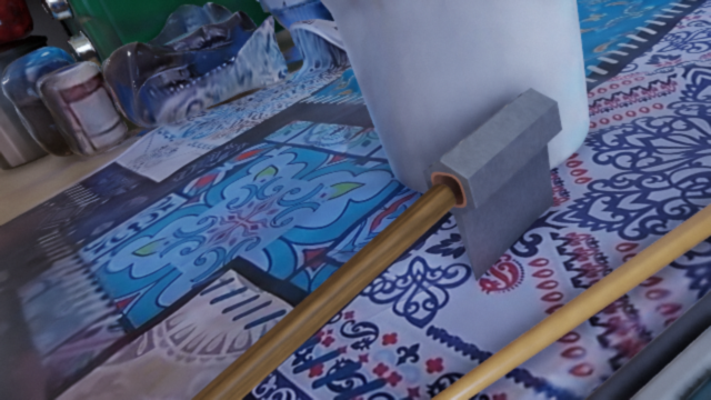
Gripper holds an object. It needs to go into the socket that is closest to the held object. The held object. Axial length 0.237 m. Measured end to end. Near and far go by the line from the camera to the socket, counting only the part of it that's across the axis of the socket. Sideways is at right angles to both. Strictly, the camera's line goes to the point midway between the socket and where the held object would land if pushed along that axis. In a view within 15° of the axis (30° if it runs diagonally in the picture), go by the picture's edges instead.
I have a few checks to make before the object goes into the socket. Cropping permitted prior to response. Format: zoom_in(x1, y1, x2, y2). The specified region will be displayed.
zoom_in(350, 150, 470, 270)
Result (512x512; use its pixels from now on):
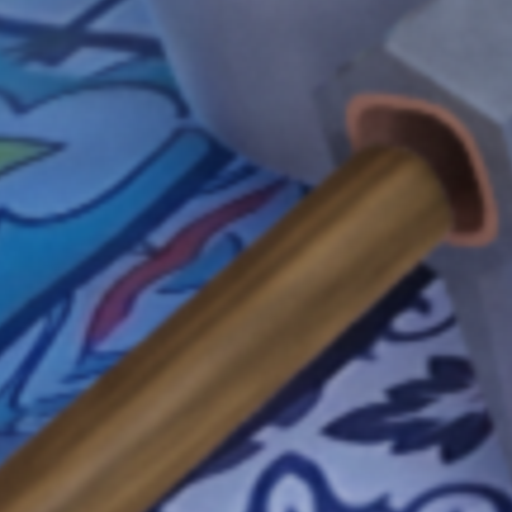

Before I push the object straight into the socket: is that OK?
Not yet. Tilt the object's tail end 10° closer to the camera, pivoting on its leading end. Then guide it straight in.
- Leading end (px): [414, 181]
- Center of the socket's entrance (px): [420, 170]
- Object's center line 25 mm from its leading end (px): [141, 426]
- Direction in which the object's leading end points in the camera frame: [0.73, -0.61, 0.31]
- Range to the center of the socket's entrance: 14.7 cm
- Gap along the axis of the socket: 0.6 mm
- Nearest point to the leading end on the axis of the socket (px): [415, 174]
